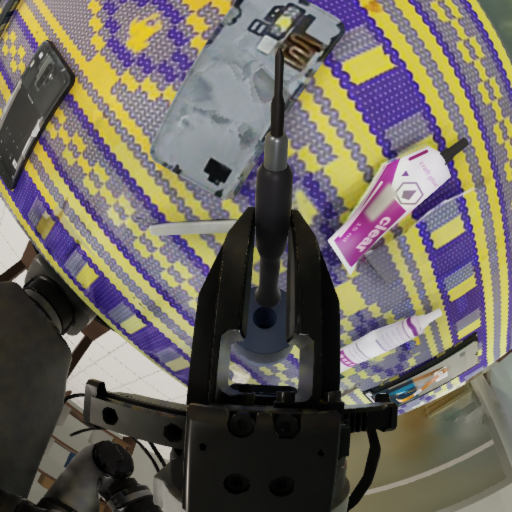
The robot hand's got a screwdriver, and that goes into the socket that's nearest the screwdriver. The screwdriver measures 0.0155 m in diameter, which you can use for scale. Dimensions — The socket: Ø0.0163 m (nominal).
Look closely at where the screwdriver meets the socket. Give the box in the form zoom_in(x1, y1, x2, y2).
zoom_in(220, 240, 330, 350)
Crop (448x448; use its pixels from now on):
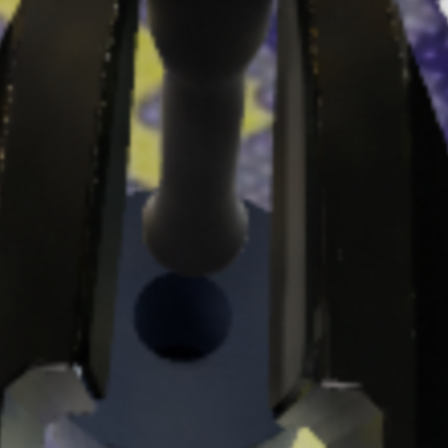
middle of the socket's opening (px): (182, 315)
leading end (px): (194, 231)
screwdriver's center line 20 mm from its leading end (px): (199, 160)
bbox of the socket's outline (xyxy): [132, 271, 232, 361]
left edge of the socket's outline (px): (132, 311)
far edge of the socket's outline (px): (186, 271)
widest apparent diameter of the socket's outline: 100 px
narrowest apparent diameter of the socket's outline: 90 px
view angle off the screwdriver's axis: 28°
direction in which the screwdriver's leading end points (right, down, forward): [0.01, 0.61, 0.79]
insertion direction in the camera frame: [-0.01, 0.61, 0.79]
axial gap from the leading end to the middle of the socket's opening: 0.0212 m
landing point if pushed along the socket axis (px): (188, 291)
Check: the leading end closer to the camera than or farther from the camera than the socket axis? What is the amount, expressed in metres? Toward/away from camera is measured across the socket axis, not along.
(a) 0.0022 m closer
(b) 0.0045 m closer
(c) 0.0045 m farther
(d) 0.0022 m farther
c
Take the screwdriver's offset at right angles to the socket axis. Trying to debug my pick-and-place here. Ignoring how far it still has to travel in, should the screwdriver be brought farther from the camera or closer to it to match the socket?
Closer
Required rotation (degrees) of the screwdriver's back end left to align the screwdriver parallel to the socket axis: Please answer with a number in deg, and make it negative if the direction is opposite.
-1
